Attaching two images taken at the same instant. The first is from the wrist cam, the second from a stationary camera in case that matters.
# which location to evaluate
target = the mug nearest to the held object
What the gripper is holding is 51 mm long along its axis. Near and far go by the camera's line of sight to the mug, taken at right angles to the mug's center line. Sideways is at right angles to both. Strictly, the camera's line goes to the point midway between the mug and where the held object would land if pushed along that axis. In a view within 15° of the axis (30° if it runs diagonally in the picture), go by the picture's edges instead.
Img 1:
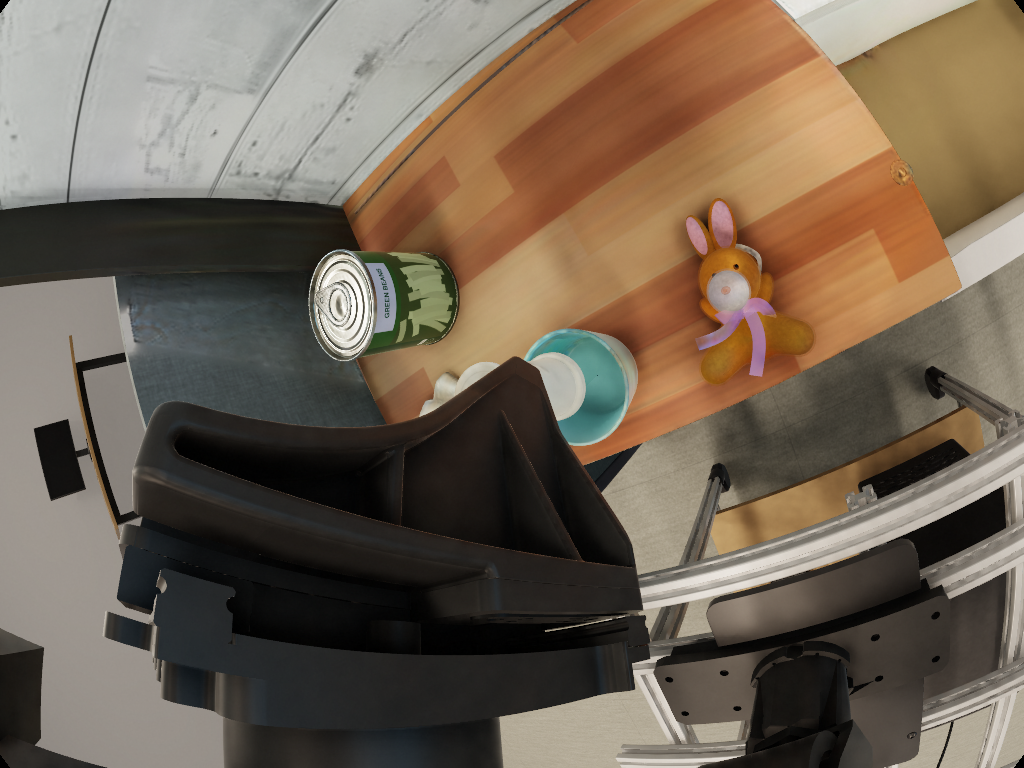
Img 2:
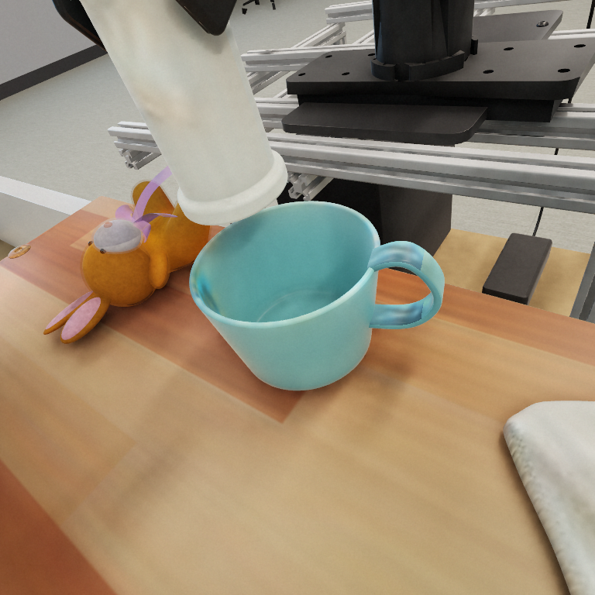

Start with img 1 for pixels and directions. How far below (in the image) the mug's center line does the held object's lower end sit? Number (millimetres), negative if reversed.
-4.4
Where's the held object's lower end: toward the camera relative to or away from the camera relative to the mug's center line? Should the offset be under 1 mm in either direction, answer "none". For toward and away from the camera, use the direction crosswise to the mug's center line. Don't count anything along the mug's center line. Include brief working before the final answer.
Img 1: leading end at (555, 385), mug at (570, 389)
Img 2: leading end at (235, 192), mug at (281, 253)
Let g be the gap along the axis, d the offset away from img 1's camera, and s the offset downward in img 1
s ≈ -4.4 mm
In img 1 it looks 5.4 mm out along the axis: 0.46 g + 0.89 d + 0.02 s = 5.4
In img 2 it looks 19.2 mm out along the axis: 0.81 g - 0.43 d + 0.4 s = 19.2
Solving: g = 22.9 mm, d = -5.7 mm
Final answer: toward
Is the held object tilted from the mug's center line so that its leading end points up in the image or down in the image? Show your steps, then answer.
Leading end at (555, 385)
10 mm back along its center line: (544, 389)
If it were straight, that would be at (545, 390)
The difference has a component of 1.6 px up in the image
At about 2.4 px/mm, that's 1.6 / 2.4 = 0.7 mm
Its rear end leans asin(0.7 / 10) = 4° that way, so its leading end points down in the image
Final answer: down
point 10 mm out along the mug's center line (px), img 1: (562, 393)
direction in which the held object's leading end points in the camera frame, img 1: [0.54, -0.13, 0.83]
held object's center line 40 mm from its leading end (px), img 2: (163, 23)
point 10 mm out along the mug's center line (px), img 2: (273, 226)
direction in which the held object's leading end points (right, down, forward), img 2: [0.26, 0.67, 0.70]
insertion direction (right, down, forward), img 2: [0.21, 0.71, 0.67]
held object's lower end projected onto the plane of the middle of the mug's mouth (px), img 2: (258, 258)
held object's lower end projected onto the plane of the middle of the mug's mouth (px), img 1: (576, 376)
